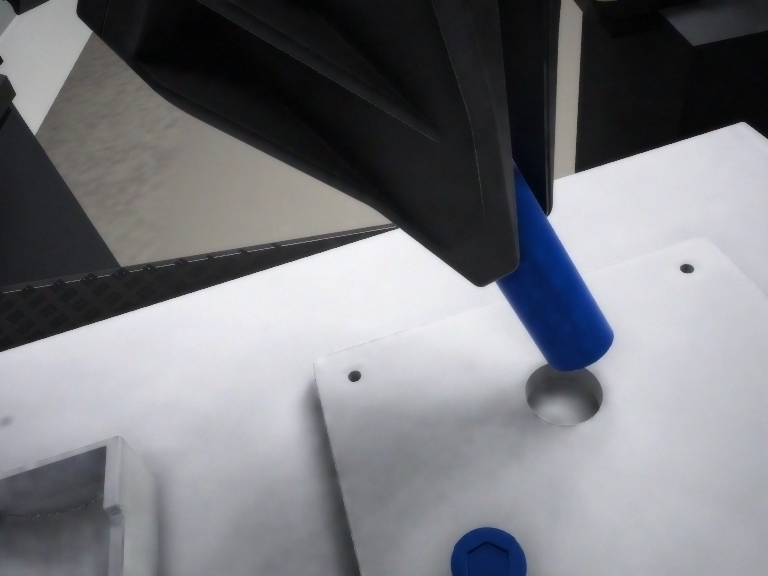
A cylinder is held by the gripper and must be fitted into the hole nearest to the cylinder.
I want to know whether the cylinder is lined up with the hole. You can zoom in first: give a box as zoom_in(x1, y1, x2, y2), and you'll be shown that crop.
zoom_in(490, 200, 750, 460)
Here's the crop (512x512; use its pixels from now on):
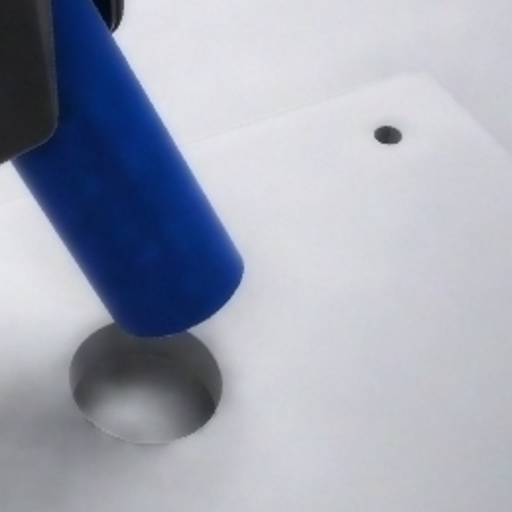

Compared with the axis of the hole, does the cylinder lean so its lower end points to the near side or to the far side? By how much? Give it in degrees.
Near side, 12 degrees

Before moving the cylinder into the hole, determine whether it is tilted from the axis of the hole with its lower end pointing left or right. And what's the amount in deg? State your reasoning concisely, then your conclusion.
Lower end at (178, 290)
20 mm back along its center line: (95, 157)
If it were straight, that would be at (187, 170)
The difference has a component of 92.9 px left
At about 9.88 px/mm, that's 92.9 / 9.88 = 9.4 mm
Its back end leans asin(9.4 / 20) = 28° that way, so its lower end points right
So: Right, 28 degrees

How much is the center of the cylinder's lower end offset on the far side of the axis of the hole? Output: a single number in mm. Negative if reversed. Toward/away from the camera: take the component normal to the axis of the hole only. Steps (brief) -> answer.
Lower end at (178, 290), hole at (144, 378)
Gap along the axis ≈ 9.2 mm
Pushed straight in, it lands at (174, 337)
Its miss has a component of 43.1 px to the far side
Scale that way ≈ 7.03 px/mm
Offset = 43.1 / 7.03 = 6.1 mm
So: +6.1

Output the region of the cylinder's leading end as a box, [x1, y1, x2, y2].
[113, 242, 245, 340]

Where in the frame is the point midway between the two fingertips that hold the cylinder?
(56, 90)

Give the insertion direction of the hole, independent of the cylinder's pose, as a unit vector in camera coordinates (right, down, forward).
[0.17, 0.68, 0.71]

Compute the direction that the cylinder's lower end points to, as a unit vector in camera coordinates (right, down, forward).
[0.55, 0.75, 0.36]

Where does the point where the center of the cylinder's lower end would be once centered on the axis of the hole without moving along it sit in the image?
(146, 331)
